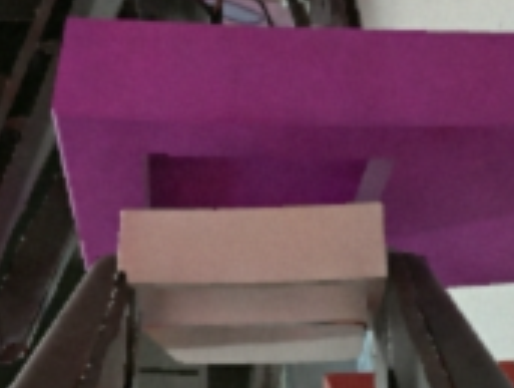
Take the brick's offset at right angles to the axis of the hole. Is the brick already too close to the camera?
Yes
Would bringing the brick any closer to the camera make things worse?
Yes
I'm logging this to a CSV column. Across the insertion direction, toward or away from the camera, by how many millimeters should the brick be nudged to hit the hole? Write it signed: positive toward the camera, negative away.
-2.9
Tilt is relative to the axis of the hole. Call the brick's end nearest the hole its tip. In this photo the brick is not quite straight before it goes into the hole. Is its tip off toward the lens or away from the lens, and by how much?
Toward the lens, 8°
